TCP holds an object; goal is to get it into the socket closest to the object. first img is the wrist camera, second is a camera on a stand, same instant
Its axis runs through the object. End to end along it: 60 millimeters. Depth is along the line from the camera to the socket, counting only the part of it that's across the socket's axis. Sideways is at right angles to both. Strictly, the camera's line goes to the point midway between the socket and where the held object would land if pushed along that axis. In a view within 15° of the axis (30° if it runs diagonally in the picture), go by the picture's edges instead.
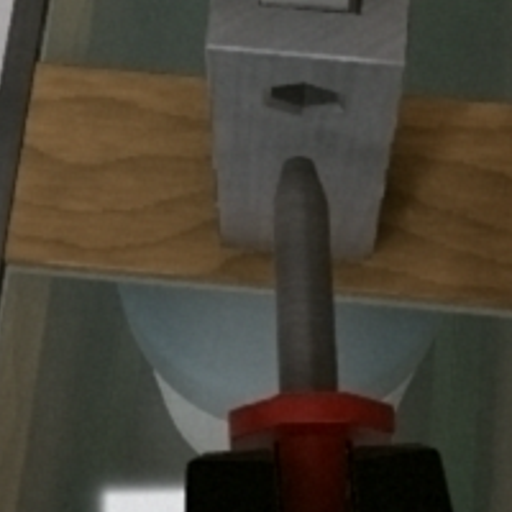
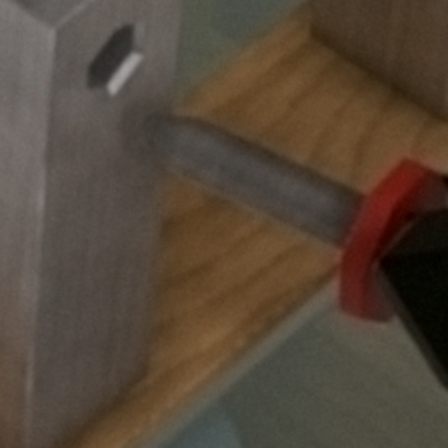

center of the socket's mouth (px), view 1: [303, 99]
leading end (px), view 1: [297, 161]
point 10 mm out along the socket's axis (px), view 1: [294, 191]
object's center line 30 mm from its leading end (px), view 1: [311, 446]
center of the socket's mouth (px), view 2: [114, 60]
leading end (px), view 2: [147, 127]
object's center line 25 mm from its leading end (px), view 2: [363, 227]
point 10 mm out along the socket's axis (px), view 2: [192, 112]
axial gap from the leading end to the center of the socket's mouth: 5 mm
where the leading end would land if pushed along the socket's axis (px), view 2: [111, 102]
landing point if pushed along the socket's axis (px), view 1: [301, 119]
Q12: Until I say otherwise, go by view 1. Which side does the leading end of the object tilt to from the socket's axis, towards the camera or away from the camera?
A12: away
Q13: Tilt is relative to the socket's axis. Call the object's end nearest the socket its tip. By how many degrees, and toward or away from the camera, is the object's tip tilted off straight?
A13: 4.4 degrees, away from the camera.
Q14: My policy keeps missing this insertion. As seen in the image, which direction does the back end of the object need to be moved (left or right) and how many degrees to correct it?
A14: Left, 7.4 degrees
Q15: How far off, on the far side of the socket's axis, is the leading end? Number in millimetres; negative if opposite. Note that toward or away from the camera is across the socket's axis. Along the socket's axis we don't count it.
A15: 6
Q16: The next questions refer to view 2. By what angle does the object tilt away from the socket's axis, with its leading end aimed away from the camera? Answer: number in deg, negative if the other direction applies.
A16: -1.1
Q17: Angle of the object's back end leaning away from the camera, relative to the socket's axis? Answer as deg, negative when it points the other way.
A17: 1.1
